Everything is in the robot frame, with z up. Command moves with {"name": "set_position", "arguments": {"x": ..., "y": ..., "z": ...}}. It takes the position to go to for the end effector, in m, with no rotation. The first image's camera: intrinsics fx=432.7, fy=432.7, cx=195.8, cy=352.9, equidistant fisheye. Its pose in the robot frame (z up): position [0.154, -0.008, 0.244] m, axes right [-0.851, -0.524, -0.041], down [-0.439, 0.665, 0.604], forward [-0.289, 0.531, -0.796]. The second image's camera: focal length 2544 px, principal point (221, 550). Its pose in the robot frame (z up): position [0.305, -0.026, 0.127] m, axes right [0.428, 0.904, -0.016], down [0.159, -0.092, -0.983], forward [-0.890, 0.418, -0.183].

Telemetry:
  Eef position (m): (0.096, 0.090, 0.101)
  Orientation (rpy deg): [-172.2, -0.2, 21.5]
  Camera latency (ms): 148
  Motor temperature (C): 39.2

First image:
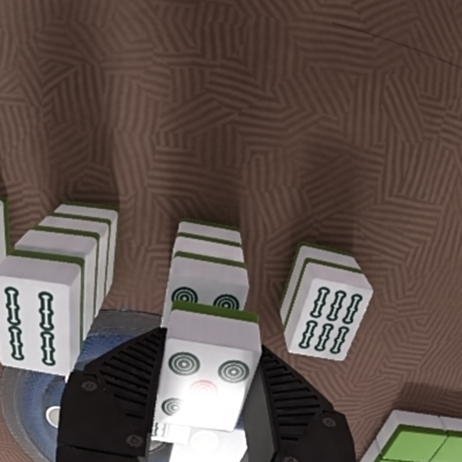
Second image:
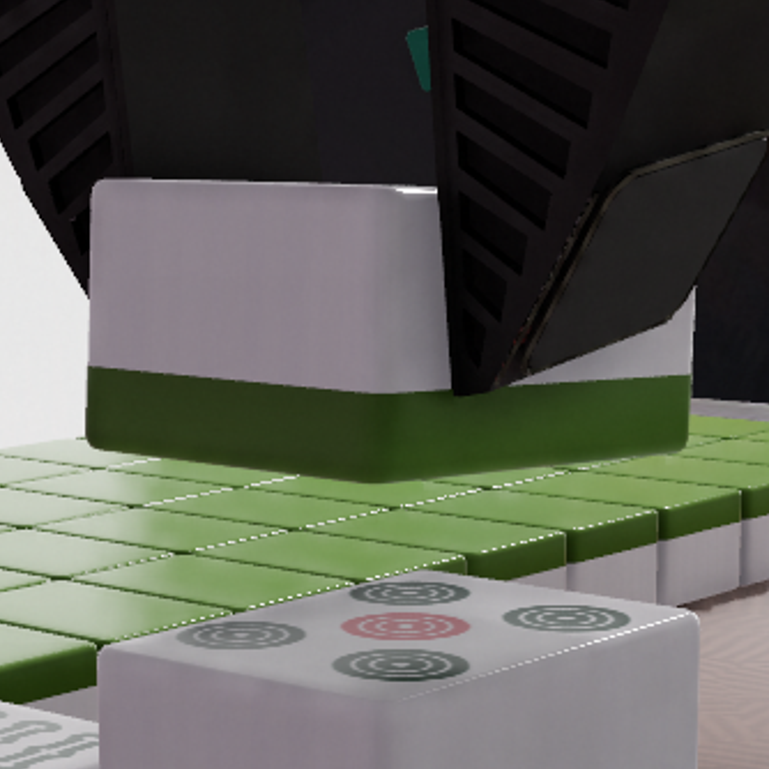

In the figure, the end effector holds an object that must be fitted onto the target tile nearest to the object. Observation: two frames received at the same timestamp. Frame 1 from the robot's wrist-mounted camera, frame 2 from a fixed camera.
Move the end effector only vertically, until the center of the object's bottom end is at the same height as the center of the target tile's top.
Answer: {"name": "set_position", "arguments": {"x": 0.096, "y": 0.090, "z": 0.085}}
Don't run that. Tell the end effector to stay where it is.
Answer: {"name": "set_position", "arguments": {"x": 0.096, "y": 0.090, "z": 0.101}}
